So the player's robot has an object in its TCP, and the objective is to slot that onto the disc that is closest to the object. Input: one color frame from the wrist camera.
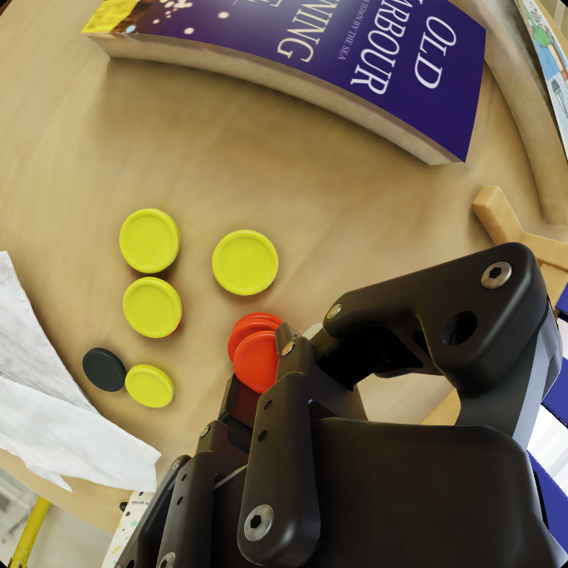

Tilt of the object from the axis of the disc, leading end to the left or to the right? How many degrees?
Right, 1.4 degrees

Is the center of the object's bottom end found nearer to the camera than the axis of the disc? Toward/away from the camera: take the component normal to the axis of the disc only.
No

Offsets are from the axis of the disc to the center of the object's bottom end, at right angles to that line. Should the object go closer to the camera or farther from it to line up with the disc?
Closer

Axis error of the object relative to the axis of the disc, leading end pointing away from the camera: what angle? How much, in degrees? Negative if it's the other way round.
11.2

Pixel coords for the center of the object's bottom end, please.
(266, 361)

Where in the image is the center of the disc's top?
(258, 350)

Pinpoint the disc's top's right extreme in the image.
(289, 348)

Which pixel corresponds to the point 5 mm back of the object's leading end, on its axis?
(267, 365)

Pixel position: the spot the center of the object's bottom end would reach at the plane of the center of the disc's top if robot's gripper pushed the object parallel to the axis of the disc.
(266, 351)
